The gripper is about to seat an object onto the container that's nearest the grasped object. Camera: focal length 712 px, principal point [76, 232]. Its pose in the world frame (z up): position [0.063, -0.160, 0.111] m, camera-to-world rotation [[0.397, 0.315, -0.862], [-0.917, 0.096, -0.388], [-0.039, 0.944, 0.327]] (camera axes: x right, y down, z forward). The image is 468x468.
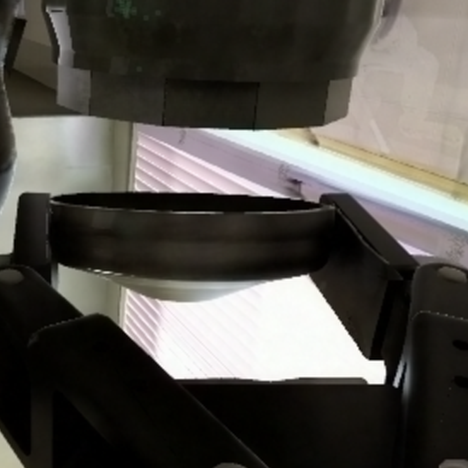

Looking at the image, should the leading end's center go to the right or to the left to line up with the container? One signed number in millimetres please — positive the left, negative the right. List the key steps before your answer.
Leading end at [183, 200], container at [196, 106]
Gap along the axis ≈ 23.1 mm
Pushed straight on, it lands at [192, 102]
Its miss has a component of 4.5 px to the left
Scale that way ≈ 4.56 px/mm
Offset = 4.5 / 4.56 = 1.0 mm
So: -1.0
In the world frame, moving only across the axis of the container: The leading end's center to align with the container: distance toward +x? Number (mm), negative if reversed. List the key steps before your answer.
Move to the right ≈ 1.0 mm, along [0.55, -0.84, 0.00]
Move further from the camera ≈ -5.5 mm, along [-0.84, -0.55, 0.00]
x: 1.0 × 0.55 + -5.5 × -0.84 = 5.2 mm
So: 5.2
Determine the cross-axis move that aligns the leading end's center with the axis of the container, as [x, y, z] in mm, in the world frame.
[5.2, 2.2, 0.0]
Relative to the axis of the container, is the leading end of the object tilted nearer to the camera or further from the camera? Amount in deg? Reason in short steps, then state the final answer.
Leading end at [183, 200]
20 mm back along its center line: [180, 283]
If it were straight, that would be at [176, 278]
The difference has a component of 6.5 px nearer to the camera
At about 1.58 px/mm, that's 6.5 / 1.58 = 4.1 mm
Its rear end leans asin(4.1 / 20) = 12° that way, so its leading end points further from the camera
So: 12° further
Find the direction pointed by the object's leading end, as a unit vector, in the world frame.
[-0.21, -0.07, -0.98]
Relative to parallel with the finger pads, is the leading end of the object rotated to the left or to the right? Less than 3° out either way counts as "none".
none
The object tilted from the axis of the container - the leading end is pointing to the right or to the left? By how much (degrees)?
3° left
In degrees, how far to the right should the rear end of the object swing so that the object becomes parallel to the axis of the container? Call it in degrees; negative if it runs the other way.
-3
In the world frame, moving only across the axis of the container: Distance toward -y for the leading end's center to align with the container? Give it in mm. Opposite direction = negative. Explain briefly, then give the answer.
Move to the right ≈ 1.0 mm, along [0.55, -0.84, 0.00]
Move further from the camera ≈ -5.5 mm, along [-0.84, -0.55, 0.00]
y: 1.0 × -0.84 + -5.5 × -0.55 = 2.2 mm
So: -2.2
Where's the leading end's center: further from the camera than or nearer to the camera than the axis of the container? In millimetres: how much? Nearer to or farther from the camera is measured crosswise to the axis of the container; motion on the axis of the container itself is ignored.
Can't tell exactly from this view: probably between 0.0 mm and 10.0 mm further. I'd look again from closer, or from another side.
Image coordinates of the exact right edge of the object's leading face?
[334, 204]
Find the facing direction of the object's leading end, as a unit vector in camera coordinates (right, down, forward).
[0.02, -0.99, -0.12]
